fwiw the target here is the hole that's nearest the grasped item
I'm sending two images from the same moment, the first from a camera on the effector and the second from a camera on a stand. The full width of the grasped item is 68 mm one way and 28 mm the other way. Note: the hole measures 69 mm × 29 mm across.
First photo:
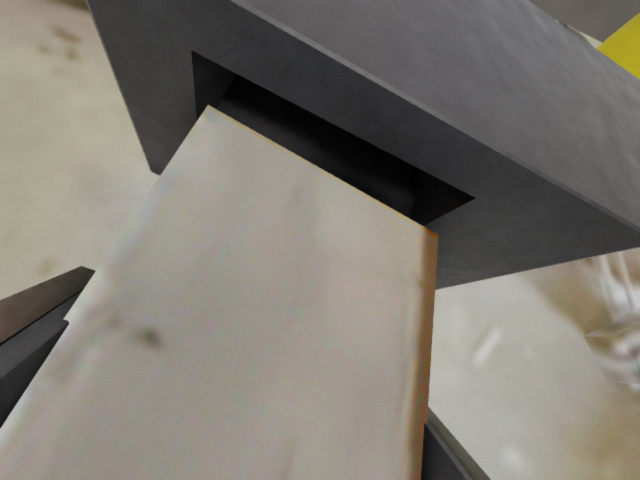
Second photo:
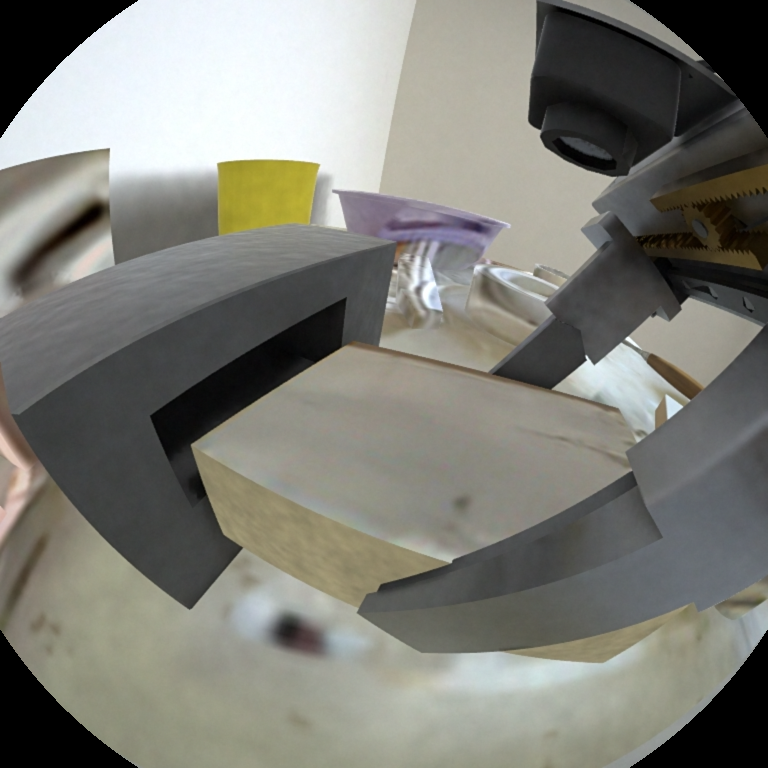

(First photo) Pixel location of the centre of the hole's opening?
(325, 165)
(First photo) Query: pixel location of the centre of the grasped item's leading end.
(314, 203)
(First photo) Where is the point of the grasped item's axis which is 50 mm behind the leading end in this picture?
(255, 388)
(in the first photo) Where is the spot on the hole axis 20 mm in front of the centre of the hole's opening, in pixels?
(300, 232)
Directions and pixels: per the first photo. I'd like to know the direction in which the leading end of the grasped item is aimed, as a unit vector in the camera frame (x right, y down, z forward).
[0.24, -0.84, 0.49]
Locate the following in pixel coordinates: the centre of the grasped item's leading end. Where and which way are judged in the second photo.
(296, 422)
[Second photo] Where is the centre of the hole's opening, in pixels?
(275, 385)
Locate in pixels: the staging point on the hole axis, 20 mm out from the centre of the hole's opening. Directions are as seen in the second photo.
(341, 416)
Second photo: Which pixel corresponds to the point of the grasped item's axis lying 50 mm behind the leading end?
(474, 480)
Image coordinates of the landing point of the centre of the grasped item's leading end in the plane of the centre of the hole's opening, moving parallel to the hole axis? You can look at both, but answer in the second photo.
(283, 415)
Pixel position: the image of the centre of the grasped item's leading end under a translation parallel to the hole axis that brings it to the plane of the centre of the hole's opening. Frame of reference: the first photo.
(319, 189)
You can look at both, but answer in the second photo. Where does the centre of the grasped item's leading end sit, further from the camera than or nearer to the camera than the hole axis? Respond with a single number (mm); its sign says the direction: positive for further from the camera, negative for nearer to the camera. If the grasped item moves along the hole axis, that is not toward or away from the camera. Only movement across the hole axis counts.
10
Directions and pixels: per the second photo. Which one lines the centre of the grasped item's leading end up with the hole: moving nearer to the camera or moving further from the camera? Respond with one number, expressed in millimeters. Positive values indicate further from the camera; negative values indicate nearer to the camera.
-10
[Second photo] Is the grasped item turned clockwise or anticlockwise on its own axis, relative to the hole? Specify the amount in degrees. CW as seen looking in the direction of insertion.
clockwise, 6°
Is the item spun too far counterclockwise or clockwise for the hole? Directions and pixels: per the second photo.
Clockwise
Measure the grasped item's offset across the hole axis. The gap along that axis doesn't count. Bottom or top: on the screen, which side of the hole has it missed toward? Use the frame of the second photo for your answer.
bottom
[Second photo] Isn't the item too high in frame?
No
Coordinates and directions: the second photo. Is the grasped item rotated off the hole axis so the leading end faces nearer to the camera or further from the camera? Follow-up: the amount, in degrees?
further, 4°
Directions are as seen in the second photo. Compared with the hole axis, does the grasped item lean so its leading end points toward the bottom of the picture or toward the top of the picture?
down
